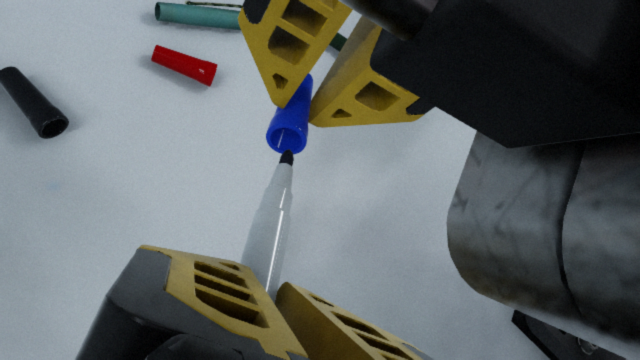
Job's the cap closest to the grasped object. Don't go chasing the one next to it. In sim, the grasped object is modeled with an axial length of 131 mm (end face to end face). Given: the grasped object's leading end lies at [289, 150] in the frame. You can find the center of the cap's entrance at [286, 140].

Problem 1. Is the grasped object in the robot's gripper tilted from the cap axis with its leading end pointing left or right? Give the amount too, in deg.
0 degrees
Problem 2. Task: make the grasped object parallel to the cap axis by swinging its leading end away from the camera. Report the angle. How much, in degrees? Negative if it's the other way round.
1
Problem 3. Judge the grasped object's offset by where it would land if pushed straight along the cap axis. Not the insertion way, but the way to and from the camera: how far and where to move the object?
3.7 mm closer to the camera
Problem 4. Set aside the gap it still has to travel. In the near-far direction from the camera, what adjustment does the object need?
Move it nearer the camera.
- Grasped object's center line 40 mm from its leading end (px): [265, 248]
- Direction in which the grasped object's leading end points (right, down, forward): [0.12, -0.74, 0.66]
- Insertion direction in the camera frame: [0.11, -0.73, 0.68]
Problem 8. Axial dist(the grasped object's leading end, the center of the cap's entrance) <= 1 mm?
Yes
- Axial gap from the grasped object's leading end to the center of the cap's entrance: 0.5 mm
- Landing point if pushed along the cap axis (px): [289, 149]
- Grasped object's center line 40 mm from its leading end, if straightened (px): [266, 247]
